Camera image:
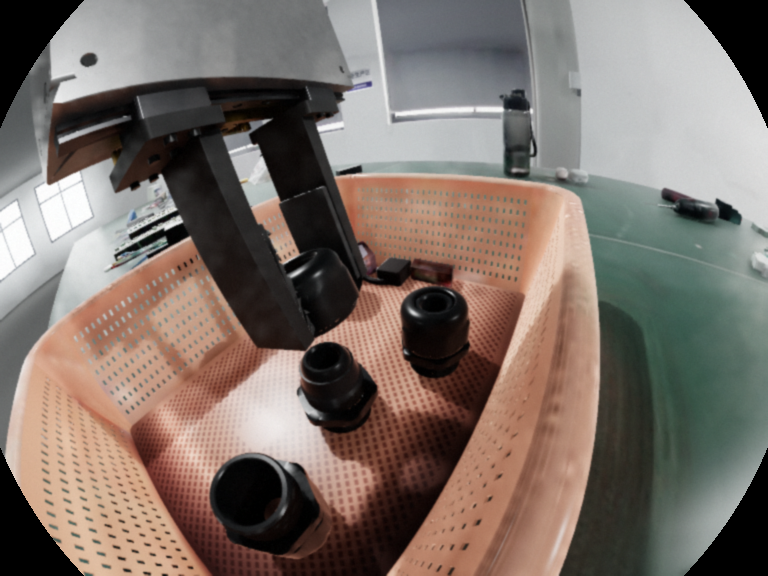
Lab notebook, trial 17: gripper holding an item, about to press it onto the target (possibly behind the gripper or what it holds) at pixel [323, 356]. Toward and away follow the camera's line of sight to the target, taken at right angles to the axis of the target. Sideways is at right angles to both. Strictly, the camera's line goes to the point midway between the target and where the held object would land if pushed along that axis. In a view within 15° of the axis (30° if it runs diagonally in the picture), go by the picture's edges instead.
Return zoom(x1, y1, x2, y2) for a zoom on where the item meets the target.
zoom(240, 250, 400, 410)
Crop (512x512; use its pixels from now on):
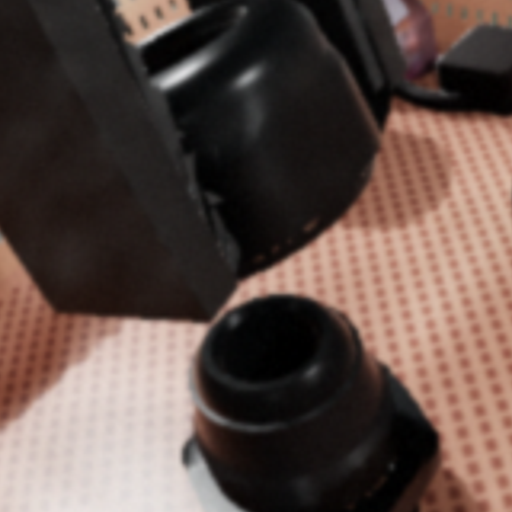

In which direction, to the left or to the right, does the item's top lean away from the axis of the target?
left

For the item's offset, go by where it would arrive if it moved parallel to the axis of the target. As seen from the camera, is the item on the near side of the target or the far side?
far

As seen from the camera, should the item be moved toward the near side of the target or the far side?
near

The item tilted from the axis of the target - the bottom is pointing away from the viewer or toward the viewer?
toward

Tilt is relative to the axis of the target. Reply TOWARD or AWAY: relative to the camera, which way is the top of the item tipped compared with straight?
AWAY

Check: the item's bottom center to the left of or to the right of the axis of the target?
right

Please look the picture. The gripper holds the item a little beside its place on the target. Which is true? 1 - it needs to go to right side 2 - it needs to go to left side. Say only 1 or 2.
2

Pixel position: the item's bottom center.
[256, 208]

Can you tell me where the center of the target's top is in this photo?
[266, 339]

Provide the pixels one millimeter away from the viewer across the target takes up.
4.6

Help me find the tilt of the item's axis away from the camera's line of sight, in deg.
67.0

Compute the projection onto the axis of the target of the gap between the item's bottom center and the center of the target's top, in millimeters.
18.4

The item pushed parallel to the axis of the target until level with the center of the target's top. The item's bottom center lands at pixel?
[285, 303]

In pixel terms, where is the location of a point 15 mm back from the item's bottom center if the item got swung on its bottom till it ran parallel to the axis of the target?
[229, 118]
